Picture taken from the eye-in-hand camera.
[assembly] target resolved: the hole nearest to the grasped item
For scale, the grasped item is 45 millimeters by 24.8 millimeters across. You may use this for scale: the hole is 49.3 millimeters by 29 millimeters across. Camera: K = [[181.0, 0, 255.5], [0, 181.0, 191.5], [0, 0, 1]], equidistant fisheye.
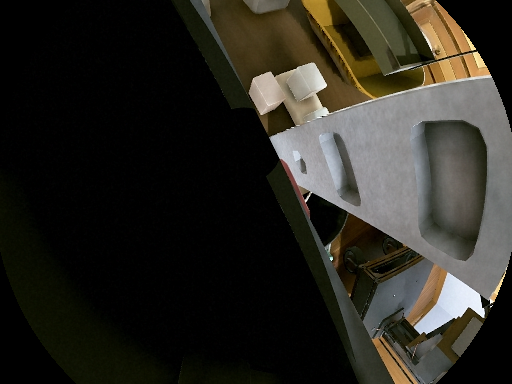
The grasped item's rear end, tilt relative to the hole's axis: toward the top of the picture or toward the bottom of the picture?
Down
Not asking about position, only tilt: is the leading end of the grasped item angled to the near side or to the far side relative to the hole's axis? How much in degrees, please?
Near side, 1°
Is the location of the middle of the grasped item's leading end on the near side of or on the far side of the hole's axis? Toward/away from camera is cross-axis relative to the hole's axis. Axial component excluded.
Far side
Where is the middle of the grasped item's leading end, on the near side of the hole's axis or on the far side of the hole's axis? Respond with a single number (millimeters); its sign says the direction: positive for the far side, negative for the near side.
11
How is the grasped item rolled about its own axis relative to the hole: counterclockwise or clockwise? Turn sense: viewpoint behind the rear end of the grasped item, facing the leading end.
Counterclockwise
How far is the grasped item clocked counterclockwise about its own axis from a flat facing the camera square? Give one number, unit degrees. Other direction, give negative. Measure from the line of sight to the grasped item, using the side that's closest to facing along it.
-14
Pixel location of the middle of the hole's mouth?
x=340, y=169
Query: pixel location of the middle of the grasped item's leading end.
x=295, y=186
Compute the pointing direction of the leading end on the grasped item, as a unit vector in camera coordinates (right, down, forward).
[0.88, -0.47, 0.01]
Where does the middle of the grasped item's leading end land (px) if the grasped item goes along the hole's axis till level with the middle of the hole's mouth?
x=331, y=168
